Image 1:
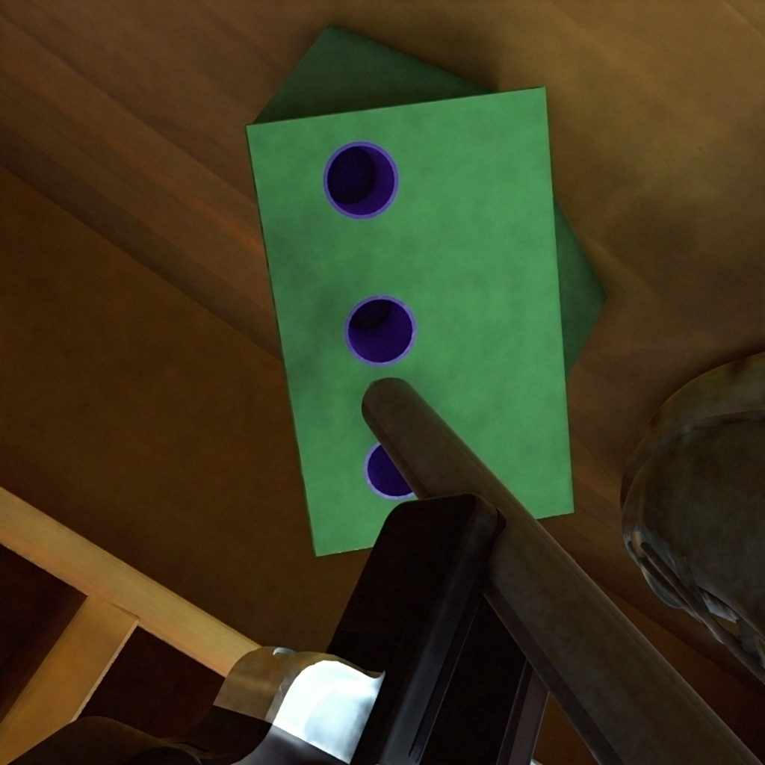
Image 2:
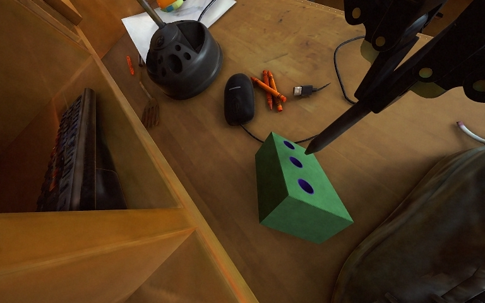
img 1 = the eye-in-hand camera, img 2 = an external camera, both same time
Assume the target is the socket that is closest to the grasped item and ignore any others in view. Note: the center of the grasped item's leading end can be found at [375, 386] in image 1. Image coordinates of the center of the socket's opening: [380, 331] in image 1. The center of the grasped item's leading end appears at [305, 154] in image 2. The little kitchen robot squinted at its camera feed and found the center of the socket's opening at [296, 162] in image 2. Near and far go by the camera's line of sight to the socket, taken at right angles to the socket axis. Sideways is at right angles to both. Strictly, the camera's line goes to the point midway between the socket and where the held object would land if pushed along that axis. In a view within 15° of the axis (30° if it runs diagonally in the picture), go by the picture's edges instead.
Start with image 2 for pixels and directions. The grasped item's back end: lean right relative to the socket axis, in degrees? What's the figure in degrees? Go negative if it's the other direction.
8.3
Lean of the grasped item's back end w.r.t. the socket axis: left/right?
Right
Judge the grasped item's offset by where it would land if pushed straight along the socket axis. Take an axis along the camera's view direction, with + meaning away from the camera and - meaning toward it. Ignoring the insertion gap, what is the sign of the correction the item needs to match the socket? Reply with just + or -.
+
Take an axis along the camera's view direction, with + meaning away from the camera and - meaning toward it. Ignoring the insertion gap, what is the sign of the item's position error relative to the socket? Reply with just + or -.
-
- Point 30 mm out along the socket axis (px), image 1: [398, 362]
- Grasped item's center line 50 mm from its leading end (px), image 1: [450, 481]
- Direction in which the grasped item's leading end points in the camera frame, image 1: [-0.26, -0.31, 0.92]
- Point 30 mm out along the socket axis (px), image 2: [315, 140]
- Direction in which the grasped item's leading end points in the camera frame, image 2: [-0.57, 0.63, 0.52]
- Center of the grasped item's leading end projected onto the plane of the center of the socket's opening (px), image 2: [294, 165]
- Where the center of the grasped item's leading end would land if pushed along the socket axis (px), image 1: [367, 368]
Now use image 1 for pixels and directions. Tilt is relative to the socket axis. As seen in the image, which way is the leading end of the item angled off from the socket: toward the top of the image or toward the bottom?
top
